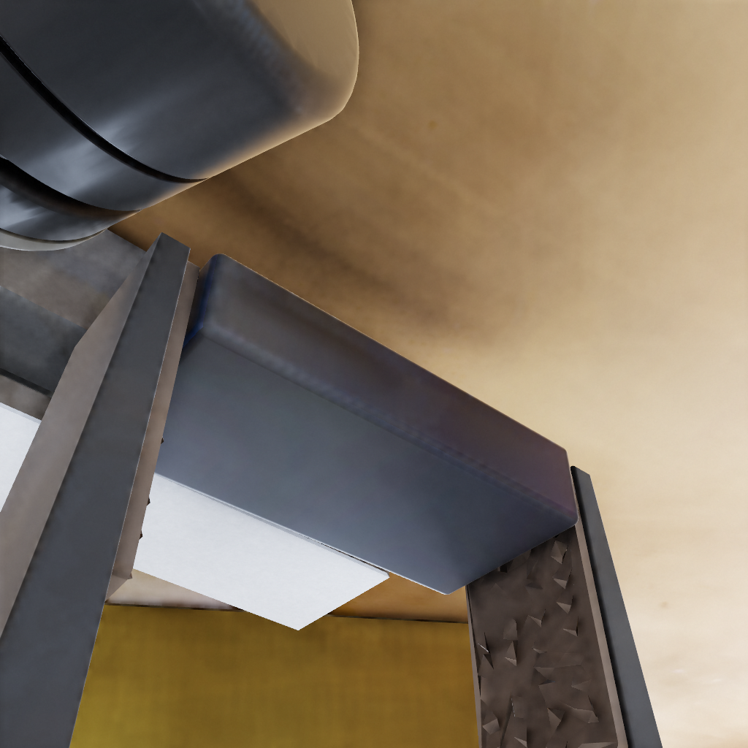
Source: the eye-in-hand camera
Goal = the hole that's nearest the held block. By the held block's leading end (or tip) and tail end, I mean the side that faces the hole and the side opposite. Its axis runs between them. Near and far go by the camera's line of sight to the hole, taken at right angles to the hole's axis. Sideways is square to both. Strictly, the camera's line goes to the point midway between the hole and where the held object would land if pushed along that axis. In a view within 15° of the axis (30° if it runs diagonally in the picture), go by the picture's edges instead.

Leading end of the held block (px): (291, 494)
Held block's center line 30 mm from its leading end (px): (413, 399)
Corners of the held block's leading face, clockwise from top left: (111, 371), (443, 526), (447, 599), (87, 450)
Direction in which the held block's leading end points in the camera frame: [-0.62, 0.52, 0.58]
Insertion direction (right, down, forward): [-0.64, 0.51, 0.57]
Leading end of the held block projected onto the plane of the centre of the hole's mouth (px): (255, 521)
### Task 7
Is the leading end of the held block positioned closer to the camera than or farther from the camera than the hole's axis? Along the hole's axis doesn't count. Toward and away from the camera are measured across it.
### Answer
Farther
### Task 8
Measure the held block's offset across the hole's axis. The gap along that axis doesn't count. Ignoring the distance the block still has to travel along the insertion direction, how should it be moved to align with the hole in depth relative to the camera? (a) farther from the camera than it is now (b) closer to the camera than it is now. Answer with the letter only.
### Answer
b
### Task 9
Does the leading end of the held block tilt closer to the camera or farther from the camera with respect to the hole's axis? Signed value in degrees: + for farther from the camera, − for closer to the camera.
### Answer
1
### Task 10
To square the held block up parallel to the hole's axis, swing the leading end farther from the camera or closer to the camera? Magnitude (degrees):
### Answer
Closer, 1°
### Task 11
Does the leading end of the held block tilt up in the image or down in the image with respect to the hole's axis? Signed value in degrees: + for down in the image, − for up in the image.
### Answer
1
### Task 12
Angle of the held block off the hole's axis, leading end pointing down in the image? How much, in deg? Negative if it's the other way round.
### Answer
1
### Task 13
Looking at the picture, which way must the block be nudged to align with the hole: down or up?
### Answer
Up
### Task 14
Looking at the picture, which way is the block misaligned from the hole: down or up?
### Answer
Down
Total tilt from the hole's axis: 1°
